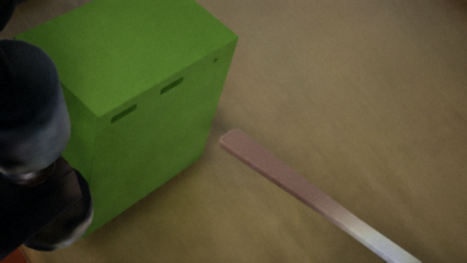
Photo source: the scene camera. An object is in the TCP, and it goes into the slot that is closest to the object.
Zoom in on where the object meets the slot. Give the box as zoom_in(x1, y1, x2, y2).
zoom_in(120, 0, 360, 240)
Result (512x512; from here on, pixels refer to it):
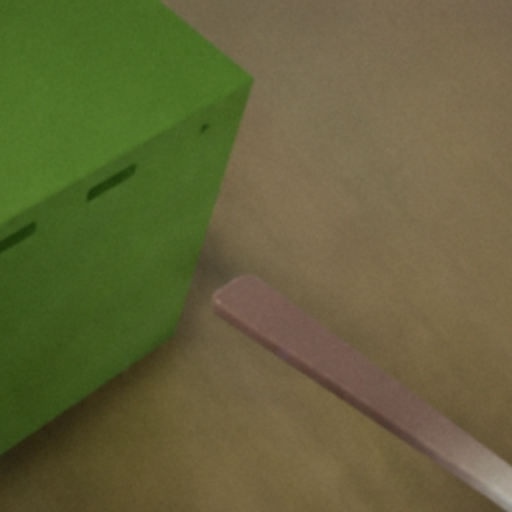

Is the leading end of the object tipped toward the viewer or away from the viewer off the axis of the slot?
Away

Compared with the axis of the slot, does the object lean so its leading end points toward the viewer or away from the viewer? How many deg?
Away, 5°

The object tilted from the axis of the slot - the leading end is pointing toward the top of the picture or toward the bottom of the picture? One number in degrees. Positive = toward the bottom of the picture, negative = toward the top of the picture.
+6

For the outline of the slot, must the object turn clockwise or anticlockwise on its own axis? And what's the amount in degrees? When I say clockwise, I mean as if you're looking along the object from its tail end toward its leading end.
Anticlockwise, 5°

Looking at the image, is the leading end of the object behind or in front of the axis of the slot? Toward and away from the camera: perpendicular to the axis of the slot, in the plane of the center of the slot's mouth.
Behind

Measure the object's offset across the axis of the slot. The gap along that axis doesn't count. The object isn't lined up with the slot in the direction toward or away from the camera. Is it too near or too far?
Too far

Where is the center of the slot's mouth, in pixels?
[111, 182]

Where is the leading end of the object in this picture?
[226, 288]

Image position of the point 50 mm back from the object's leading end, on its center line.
[454, 449]

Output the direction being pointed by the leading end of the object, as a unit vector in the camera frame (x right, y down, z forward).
[-0.75, -0.53, 0.39]

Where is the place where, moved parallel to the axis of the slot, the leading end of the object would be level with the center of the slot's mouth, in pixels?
[115, 189]
